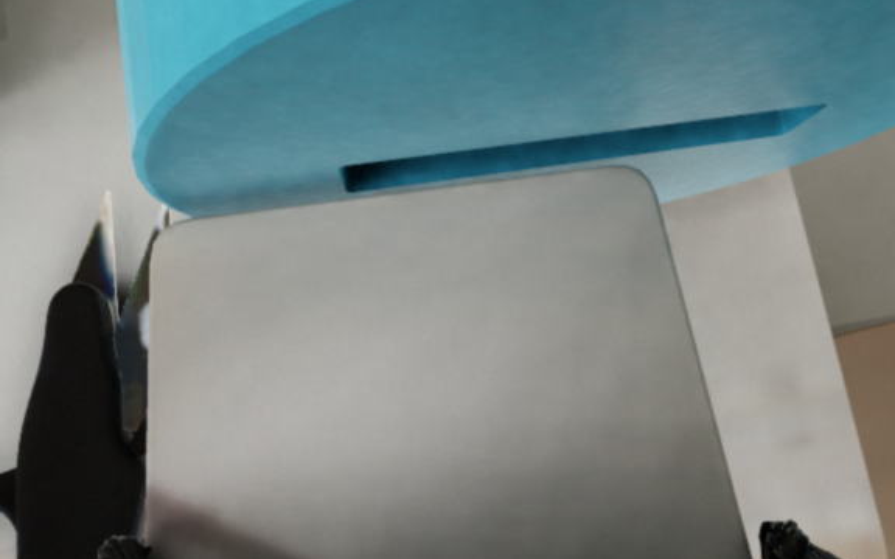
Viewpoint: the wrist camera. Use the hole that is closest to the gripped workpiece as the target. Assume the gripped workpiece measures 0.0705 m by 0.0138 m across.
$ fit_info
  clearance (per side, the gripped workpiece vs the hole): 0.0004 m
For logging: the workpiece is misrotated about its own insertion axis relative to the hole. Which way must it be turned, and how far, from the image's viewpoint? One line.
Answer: clockwise 3 degrees

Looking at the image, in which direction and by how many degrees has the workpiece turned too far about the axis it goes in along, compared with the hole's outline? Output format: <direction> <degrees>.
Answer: counterclockwise 3

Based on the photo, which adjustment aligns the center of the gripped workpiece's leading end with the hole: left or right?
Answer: right

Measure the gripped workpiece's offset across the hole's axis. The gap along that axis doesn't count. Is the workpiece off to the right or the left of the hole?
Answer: It's off to the left.

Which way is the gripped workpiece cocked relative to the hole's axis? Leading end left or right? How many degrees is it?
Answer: 0°

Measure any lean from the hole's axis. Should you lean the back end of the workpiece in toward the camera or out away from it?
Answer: away

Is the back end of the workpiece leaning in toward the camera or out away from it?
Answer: toward
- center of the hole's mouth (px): (584, 149)
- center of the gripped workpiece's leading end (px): (409, 209)
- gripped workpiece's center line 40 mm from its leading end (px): (443, 485)
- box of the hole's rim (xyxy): [337, 103, 831, 193]
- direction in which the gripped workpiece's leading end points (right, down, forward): [-0.15, -0.91, 0.38]
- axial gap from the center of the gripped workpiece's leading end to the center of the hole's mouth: 4 mm
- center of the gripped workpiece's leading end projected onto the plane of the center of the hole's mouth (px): (404, 180)
